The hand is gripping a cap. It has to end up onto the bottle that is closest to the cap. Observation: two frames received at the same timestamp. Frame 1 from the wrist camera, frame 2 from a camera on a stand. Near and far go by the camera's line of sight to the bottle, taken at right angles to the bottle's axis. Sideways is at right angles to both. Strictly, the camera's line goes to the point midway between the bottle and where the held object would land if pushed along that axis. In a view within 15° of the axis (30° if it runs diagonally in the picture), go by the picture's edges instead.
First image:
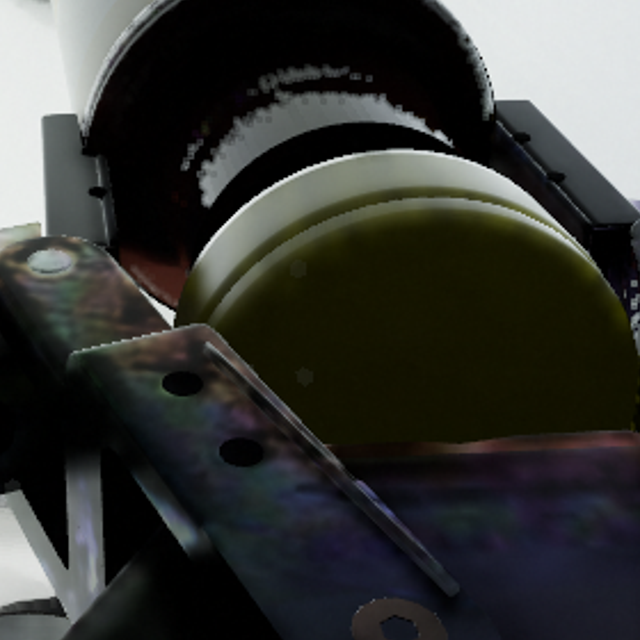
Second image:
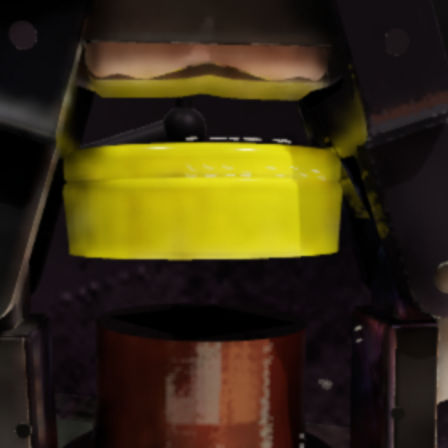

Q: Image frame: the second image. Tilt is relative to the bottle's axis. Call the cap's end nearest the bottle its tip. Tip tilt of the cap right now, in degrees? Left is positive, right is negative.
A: -2°
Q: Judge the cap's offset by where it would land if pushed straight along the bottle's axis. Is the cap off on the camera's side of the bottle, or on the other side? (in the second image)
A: the camera's side
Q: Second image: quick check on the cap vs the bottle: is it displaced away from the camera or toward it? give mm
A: toward the camera, 1.8 mm
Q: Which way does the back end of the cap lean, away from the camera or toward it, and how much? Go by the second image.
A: Away from the camera, 2 degrees.
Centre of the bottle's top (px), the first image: [345, 263]
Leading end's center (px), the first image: [376, 337]
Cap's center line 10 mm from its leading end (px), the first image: [404, 397]
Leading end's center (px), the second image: [205, 250]
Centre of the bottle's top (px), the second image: [202, 320]
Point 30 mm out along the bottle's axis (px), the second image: [205, 118]
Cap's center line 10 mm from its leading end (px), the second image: [204, 182]
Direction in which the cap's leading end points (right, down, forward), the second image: [0.01, 0.98, 0.18]
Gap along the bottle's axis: 10.8 mm
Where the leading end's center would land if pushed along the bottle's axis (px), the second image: [204, 322]
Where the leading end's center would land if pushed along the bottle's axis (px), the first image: [346, 278]
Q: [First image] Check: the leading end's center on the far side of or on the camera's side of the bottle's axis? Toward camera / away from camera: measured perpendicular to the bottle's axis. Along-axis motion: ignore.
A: Far side
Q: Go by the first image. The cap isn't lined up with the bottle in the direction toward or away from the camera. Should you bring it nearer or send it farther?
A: Nearer
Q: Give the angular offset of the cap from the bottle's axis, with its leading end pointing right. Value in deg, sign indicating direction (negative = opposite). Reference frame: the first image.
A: +1
